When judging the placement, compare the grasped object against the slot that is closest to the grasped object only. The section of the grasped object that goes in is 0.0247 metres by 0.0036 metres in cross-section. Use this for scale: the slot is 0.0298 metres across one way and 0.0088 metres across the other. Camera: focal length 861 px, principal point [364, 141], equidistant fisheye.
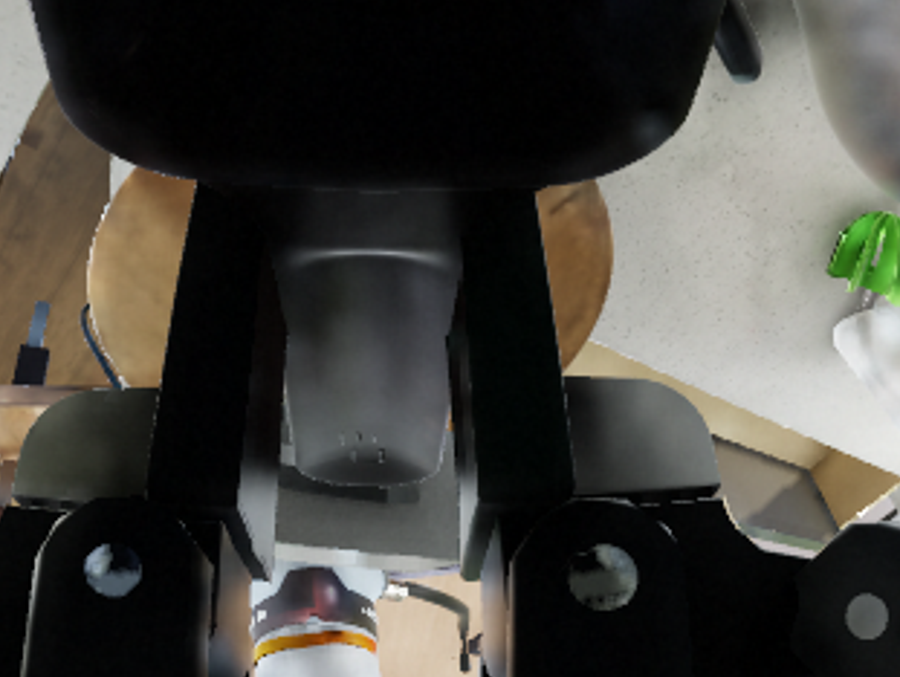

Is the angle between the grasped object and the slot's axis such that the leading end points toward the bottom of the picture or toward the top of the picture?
Down
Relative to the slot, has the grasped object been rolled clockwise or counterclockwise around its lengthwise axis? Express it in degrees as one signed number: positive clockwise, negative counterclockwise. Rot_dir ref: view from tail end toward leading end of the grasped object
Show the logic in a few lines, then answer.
Across its leading end, its midline runs from [333, 477] to [399, 478]
Matched to the slot, that would run from [333, 476] to [399, 479]
So it's rolled about 1° counterclockwise
So: -1
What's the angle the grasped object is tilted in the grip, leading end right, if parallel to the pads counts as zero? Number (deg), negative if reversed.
-2
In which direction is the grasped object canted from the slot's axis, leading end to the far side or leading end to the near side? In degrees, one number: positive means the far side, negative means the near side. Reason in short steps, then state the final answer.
Leading end at [366, 478]
50 mm back along its center line: [370, 386]
If it were straight, that would be at [515, 408]
The difference has a component of 104.3 px to the near side
At about 6.43 px/mm, that's 104.3 / 6.43 = 16.2 mm
Its tail end leans asin(16.2 / 50) = 19° that way, so its leading end points to the far side
So: 19
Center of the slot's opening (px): [350, 476]
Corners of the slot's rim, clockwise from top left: [277, 443], [421, 464], [419, 507], [273, 488]
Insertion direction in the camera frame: [-0.39, 0.51, 0.77]
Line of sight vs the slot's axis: 25°
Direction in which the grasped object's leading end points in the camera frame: [-0.01, 0.59, 0.81]
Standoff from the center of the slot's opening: 6.9 mm
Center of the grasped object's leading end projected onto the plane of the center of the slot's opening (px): [352, 484]
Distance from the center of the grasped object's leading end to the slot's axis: 1.6 mm
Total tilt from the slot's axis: 23°
